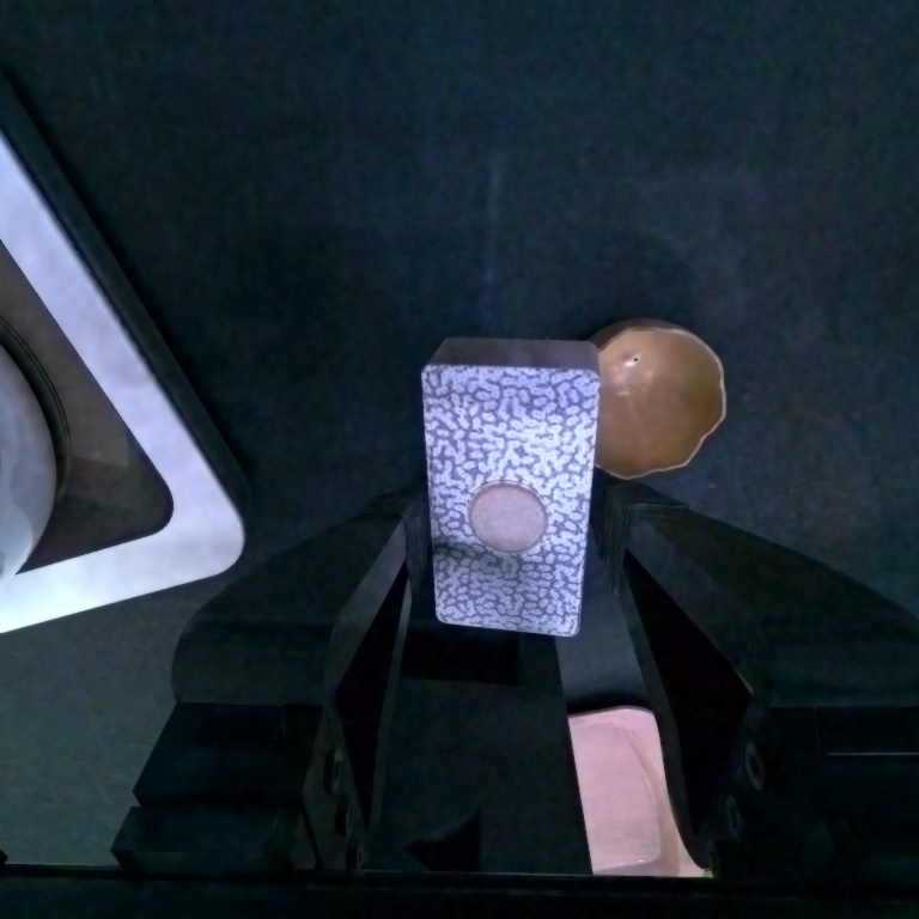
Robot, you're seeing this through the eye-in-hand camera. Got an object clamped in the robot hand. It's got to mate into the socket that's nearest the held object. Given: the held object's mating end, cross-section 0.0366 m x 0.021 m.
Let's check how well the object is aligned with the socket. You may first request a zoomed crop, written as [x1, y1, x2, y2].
[230, 250, 740, 760]
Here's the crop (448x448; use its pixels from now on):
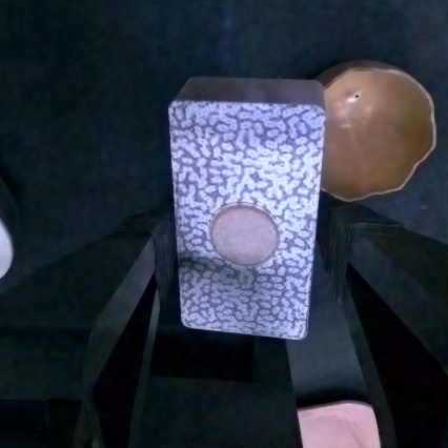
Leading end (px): (246, 310)
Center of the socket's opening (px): (202, 351)
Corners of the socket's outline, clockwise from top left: (149, 323), (256, 330), (262, 383), (141, 375)
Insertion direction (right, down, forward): [-0.07, 0.87, 0.49]
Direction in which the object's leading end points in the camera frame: [0.02, 0.88, 0.47]
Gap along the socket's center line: 20.0 mm
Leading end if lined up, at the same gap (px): (207, 305)
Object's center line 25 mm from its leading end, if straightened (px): (256, 244)
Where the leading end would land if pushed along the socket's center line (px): (239, 356)
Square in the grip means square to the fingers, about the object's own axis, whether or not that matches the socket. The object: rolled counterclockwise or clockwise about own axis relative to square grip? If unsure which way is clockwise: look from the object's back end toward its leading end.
Clockwise
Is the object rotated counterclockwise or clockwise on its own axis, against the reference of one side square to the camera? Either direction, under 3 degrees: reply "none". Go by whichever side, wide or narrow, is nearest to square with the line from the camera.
Clockwise
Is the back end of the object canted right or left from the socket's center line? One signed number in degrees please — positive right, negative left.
-6
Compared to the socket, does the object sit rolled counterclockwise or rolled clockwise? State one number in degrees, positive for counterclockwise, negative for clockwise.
-9
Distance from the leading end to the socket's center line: 12.2 mm
